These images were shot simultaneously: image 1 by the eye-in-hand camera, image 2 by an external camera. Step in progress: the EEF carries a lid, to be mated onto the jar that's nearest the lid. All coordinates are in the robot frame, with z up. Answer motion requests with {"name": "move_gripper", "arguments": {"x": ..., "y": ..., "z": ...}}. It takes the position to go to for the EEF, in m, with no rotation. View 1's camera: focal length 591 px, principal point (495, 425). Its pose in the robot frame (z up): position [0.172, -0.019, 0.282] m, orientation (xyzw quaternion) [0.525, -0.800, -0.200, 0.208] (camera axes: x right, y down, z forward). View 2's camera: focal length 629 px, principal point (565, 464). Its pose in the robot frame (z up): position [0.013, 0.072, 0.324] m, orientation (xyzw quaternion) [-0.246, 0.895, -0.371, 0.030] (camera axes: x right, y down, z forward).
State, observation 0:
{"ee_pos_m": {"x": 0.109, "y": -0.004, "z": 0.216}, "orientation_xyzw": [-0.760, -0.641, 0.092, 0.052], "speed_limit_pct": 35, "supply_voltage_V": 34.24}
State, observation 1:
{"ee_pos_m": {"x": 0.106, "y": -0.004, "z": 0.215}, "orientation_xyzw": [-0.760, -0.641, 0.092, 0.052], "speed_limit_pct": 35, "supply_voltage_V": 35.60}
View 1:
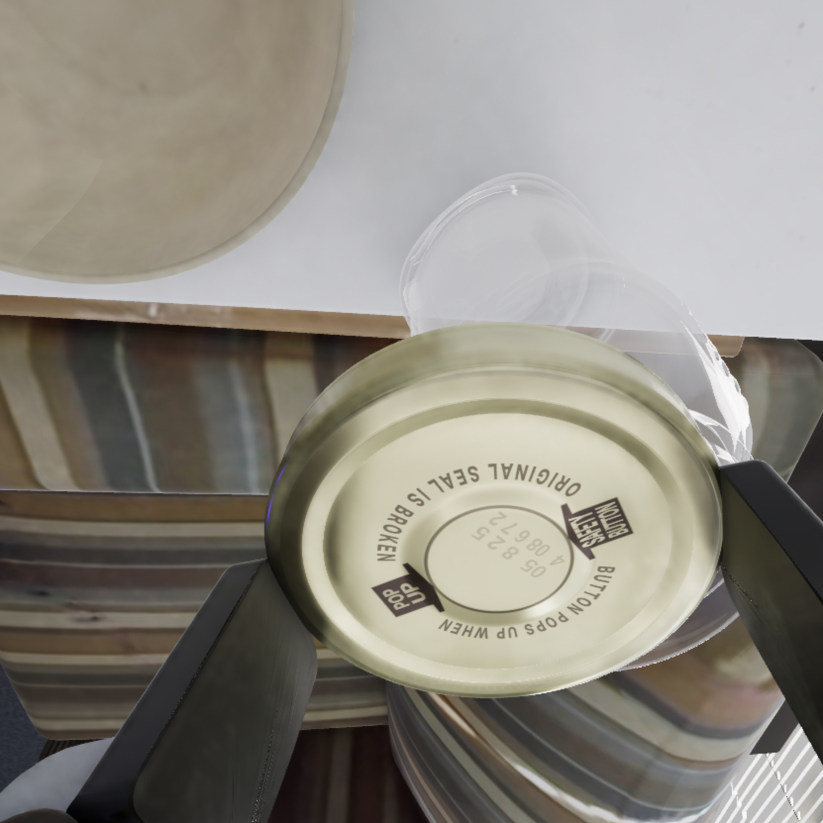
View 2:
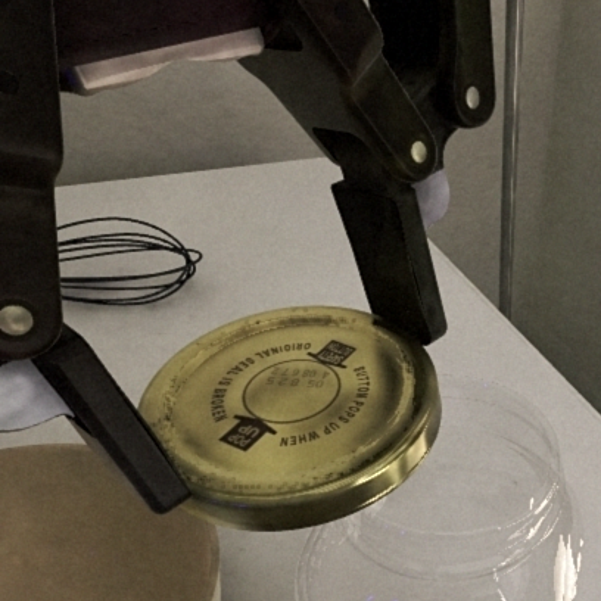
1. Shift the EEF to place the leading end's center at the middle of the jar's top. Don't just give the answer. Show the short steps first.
Now at {"x": 0.106, "y": -0.004, "z": 0.215}
Move by {"x": -0.031, "y": -0.017, "z": -0.004}
x: 0.106 - 0.031 = 0.075
y: -0.004 - 0.017 = -0.021
z: 0.215 - 0.004 = 0.211
So: {"name": "move_gripper", "arguments": {"x": 0.075, "y": -0.021, "z": 0.211}}
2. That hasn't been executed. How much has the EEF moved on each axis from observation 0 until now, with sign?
{"x": -0.003, "y": 0.000, "z": -0.001}
